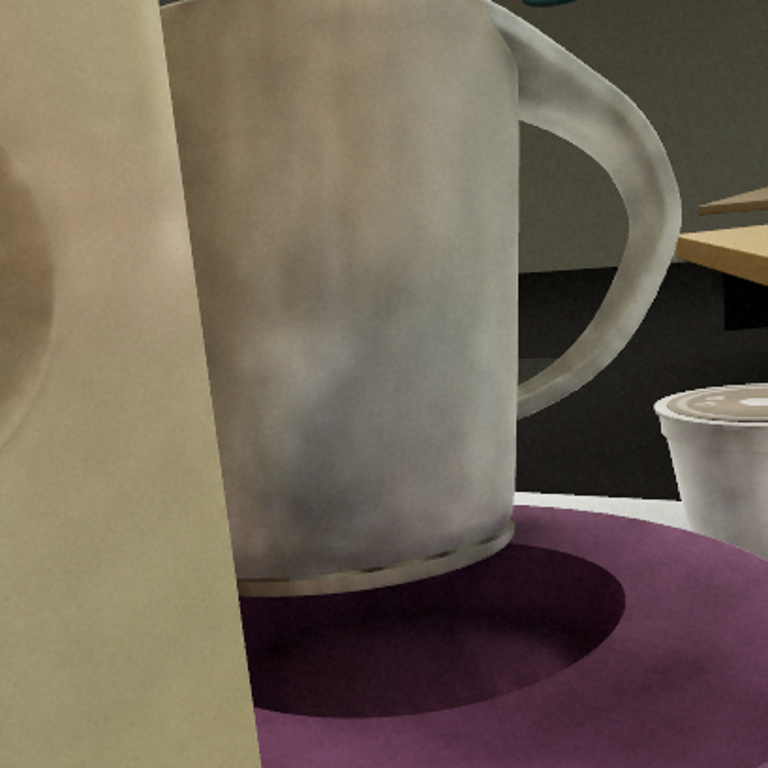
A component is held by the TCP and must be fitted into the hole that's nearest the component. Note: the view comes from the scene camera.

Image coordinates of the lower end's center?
(329, 544)

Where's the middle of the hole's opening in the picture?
(402, 612)

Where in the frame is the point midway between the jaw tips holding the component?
(136, 185)

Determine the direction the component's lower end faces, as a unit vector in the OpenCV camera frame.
[0.08, 0.99, 0.15]

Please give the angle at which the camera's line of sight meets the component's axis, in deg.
77

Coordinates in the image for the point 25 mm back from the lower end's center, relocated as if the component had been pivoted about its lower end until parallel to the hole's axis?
(317, 430)

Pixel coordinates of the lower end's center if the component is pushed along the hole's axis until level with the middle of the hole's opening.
(331, 569)

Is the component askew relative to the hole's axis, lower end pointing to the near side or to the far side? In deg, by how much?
5 deg to the near side

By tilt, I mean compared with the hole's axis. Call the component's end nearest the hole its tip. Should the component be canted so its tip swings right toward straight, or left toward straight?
Right

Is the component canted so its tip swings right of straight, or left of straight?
Left

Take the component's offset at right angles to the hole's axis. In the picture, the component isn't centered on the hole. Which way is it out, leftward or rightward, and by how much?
Leftward, 13 mm

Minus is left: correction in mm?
13 mm

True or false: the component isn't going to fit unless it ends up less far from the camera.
True

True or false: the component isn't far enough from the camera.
False
